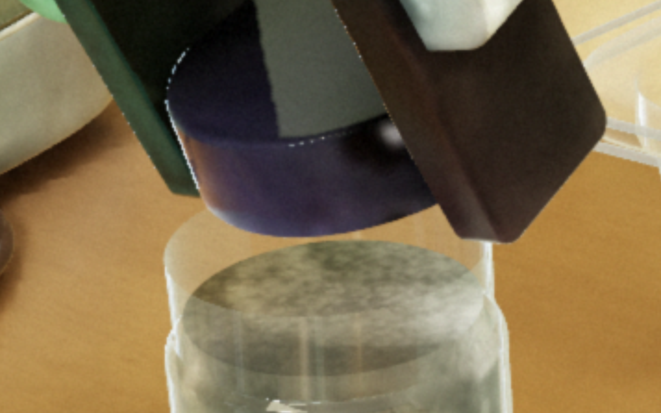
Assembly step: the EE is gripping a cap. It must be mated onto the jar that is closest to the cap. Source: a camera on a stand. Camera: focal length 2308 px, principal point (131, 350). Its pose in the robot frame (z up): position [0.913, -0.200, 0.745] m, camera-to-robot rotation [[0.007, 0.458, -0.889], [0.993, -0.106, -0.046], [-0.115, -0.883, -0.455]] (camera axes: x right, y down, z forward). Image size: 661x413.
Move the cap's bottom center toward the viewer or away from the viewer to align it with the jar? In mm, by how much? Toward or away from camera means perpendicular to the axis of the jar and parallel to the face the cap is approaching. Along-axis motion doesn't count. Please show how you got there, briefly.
Bottom at (374, 129), jar at (331, 304)
Gap along the axis ≈ 19.2 mm
Pushed straight on, it lands at (384, 272)
Its miss has a component of 27.2 px away from the viewer
Scale that way ≈ 3.59 px/mm
Offset = 27.2 / 3.59 = 7.6 mm
=> 7.6 mm toward
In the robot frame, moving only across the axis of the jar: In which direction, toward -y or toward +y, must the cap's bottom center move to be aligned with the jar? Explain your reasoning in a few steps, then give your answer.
Move to the right ≈ -6.7 mm, along [0.06, 1.00, 0.00]
Move away from the viewer ≈ -7.6 mm, along [-1.00, 0.06, 0.00]
y: -6.7 × 1.0 + -7.6 × 0.06 = -7.2 mm
=> -y
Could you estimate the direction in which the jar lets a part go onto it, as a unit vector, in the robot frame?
[0.00, 0.00, -1.00]
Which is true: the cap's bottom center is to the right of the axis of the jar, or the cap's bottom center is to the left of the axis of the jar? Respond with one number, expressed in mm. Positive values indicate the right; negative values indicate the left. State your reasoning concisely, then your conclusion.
Bottom at (374, 129), jar at (331, 304)
Gap along the axis ≈ 19.2 mm
Pushed straight on, it lands at (384, 272)
Its miss has a component of 54.9 px to the right
Scale that way ≈ 8.19 px/mm
Offset = 54.9 / 8.19 = 6.7 mm
=> +6.7
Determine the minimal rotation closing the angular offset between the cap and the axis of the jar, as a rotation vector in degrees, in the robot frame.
[-14, -6, 0]
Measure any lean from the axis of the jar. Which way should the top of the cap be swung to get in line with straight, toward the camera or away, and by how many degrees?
Away from the camera, 7°
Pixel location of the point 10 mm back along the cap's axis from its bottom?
(349, 58)
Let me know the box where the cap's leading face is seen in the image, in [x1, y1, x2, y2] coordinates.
[199, 29, 556, 239]
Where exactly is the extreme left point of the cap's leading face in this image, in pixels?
(198, 181)
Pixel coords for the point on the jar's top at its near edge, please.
(335, 376)
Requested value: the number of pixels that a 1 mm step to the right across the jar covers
8.3
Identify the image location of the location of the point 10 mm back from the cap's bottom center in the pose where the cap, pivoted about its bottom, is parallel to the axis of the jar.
(368, 50)
